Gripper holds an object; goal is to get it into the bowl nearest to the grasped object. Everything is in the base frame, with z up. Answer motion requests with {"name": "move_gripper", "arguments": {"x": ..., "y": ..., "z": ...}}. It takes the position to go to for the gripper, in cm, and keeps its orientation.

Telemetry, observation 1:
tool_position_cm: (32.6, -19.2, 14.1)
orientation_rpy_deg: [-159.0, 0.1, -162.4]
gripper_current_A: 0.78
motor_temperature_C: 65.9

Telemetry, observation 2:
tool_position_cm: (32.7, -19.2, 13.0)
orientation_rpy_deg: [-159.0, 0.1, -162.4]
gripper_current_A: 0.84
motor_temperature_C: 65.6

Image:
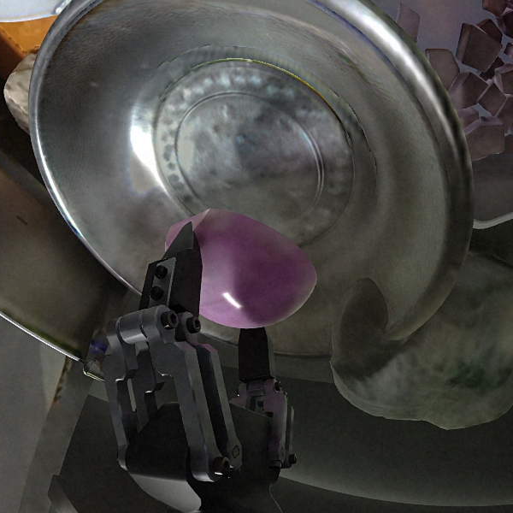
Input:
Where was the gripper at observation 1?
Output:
(32.6, -19.2, 14.1)
